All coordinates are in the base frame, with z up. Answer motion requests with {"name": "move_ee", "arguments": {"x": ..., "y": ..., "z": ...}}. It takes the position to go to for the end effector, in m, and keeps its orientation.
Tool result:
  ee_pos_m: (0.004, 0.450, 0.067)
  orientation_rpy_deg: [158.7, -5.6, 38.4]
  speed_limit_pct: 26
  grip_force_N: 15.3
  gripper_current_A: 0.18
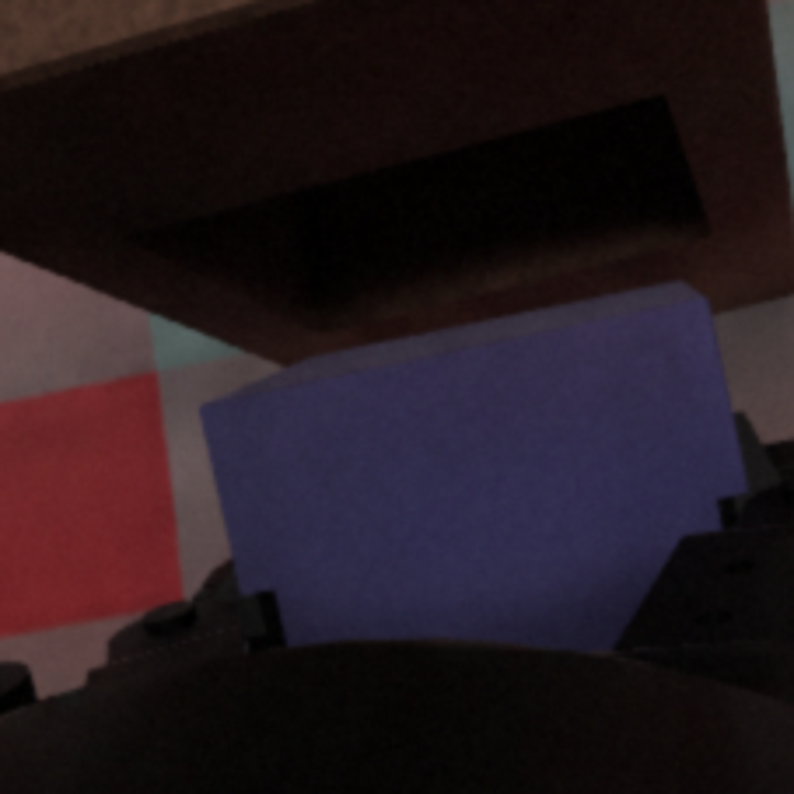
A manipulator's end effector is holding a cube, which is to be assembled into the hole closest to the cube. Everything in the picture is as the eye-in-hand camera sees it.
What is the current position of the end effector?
(0.004, 0.450, 0.067)
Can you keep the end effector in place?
{"name": "move_ee", "arguments": {"x": 0.004, "y": 0.450, "z": 0.067}}
